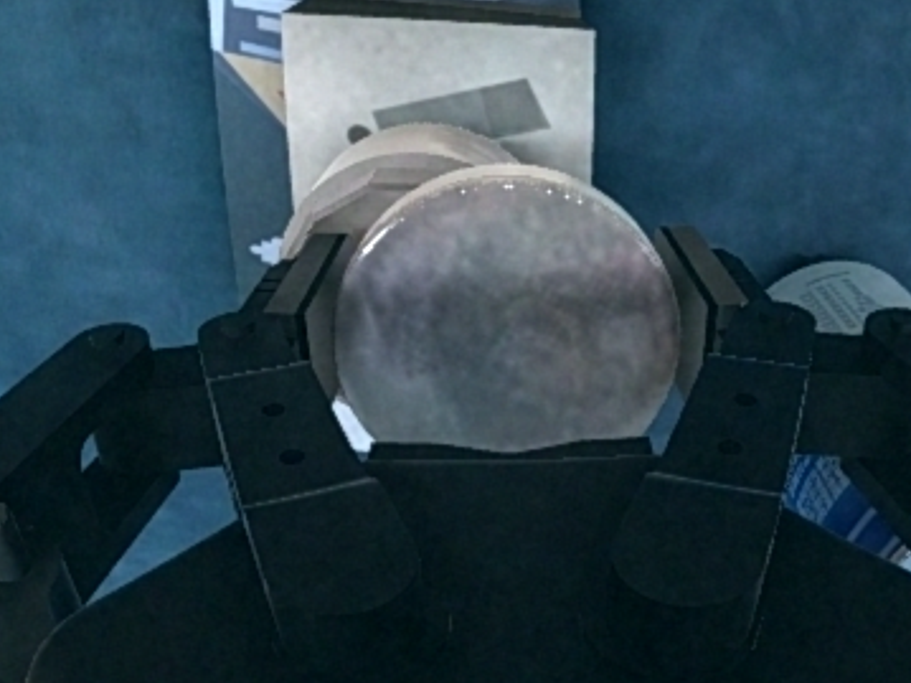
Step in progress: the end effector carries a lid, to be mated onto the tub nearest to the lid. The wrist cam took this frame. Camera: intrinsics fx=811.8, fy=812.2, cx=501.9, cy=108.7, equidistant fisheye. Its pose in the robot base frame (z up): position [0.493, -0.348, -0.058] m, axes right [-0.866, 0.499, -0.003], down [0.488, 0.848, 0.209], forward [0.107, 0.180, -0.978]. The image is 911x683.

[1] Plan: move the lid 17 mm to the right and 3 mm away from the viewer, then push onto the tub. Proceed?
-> No. That move goes the wrong way. Tilt the lid's tail end 5.4 degrees away from the viewer, pivoting on its leading end. Shift the lid 17 mm to the left and 3 mm away from the viewer. Then push it straight on.
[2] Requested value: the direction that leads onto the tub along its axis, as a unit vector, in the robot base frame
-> [0.00, 0.00, -1.00]
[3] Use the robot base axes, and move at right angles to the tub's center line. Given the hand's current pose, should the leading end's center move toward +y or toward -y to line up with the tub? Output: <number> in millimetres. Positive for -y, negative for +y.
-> +8
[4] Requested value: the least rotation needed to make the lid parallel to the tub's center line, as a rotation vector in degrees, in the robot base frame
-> [-4, 3, 0]
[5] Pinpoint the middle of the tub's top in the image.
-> (410, 314)
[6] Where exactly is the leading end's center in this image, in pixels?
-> (505, 323)
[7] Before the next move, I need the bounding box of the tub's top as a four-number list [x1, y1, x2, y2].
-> [274, 182, 549, 428]
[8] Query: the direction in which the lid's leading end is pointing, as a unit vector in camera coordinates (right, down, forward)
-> [-0.01, -0.12, 0.99]
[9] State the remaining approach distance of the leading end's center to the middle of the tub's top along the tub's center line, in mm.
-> 5 mm
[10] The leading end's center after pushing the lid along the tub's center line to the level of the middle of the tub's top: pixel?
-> (505, 311)
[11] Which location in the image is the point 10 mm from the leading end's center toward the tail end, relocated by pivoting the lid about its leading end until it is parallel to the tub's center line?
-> (505, 350)
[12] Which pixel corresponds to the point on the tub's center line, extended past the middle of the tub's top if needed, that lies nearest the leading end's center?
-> (408, 325)
